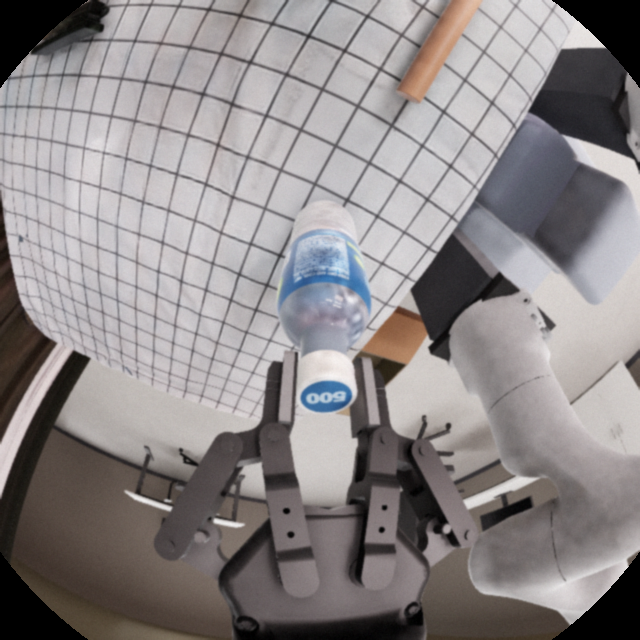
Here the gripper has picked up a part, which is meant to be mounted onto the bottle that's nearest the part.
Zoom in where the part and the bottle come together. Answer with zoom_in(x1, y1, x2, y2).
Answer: zoom_in(270, 340, 370, 440)
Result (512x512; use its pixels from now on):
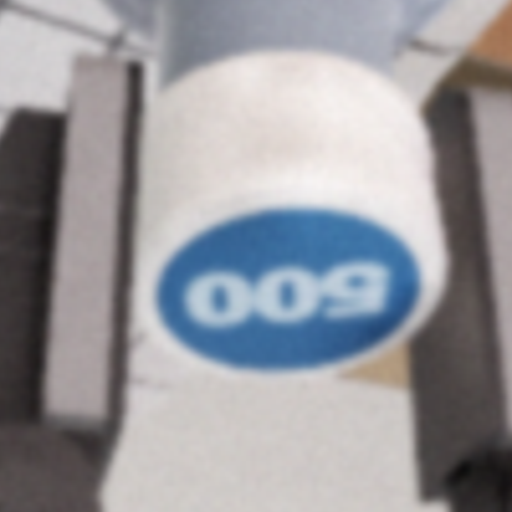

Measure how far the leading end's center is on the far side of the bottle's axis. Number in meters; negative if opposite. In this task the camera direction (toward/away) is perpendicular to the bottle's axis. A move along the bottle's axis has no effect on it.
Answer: +0.0004

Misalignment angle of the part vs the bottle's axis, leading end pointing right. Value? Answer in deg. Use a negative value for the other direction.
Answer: -4

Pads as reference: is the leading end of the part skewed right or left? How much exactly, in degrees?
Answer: 0 deg

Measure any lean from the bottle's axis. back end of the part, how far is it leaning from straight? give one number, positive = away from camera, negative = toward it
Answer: -6°

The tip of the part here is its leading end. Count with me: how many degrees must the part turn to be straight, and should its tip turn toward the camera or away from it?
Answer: 6 degrees, toward the camera.

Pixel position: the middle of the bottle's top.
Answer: (275, 133)

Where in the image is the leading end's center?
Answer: (276, 164)

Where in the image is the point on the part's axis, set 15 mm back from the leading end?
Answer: (287, 278)

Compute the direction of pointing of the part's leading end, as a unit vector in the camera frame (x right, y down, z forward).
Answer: [-0.06, -0.58, 0.81]

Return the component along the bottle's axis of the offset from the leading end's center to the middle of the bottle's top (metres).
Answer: 0.0037 m

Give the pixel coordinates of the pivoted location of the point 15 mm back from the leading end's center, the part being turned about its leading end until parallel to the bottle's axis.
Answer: (275, 287)

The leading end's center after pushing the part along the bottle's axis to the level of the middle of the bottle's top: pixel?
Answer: (276, 135)

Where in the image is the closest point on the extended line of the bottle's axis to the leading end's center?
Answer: (275, 161)
